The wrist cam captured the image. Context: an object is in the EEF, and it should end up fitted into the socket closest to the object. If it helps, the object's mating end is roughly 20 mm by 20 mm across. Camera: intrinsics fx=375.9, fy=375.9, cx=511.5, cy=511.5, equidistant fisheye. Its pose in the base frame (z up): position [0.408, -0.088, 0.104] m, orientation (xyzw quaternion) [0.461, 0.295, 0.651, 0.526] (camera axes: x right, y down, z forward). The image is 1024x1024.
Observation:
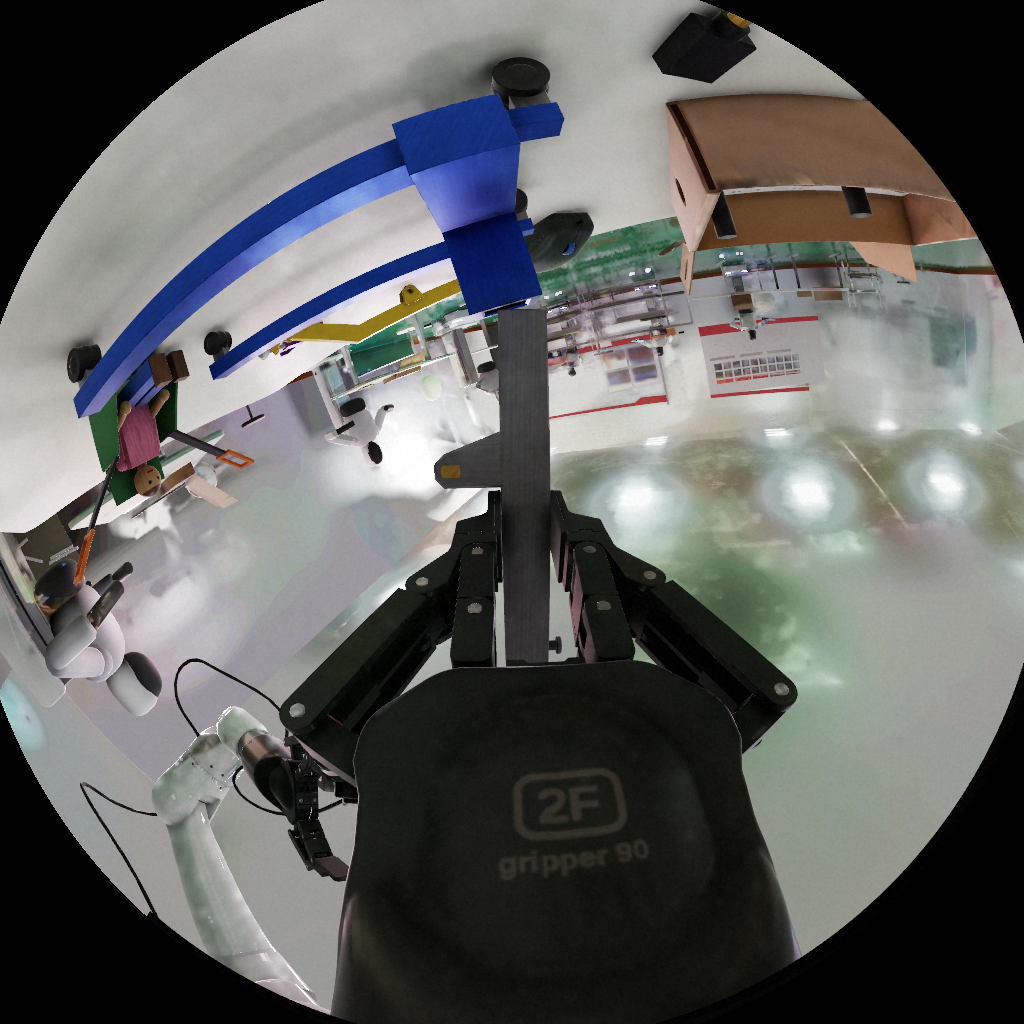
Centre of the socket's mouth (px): [505, 308]
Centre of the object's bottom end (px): [521, 316]
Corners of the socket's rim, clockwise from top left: [482, 312], [529, 299], [526, 304], [484, 317]
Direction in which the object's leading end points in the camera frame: [-0.02, -0.98, -0.18]
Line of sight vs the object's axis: 70°
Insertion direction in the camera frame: [-0.29, -0.87, -0.40]
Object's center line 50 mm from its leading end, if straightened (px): [552, 421]
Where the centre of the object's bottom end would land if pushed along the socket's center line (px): [516, 302]
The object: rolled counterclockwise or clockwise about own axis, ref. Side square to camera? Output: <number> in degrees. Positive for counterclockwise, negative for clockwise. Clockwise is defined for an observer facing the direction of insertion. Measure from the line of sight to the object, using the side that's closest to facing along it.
-3
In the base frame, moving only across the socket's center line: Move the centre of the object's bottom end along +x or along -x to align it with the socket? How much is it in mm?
Can't tell exactly from this view: somewhere between 1.0 mm -x and 17.0 mm +x. I'd look again from closer, or from another side.
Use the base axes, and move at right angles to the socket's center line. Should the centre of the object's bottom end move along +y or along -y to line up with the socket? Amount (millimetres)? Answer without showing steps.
-y, 4.9 mm
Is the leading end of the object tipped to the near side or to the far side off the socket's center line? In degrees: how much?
Far side, 15°
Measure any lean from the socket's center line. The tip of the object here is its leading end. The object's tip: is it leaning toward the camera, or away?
away
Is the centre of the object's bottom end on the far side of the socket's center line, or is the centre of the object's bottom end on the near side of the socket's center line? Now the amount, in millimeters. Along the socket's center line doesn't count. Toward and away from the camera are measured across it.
Unclear from this view: probably between 21.0 mm to the near side and 3.0 mm to the near side. A closer look or another angle would help.
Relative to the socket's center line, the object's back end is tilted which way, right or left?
Left
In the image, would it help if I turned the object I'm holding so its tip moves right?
No
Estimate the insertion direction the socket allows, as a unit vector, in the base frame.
[0.00, 0.00, -1.00]
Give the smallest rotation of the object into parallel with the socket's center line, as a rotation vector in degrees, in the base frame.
[-16, 14, 0]
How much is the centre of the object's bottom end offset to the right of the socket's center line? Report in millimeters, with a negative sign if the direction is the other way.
+5.4
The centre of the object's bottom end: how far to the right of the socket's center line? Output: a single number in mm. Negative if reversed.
+5.4
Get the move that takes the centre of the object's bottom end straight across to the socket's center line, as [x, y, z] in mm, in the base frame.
[10.0, -4.9, 0.0]
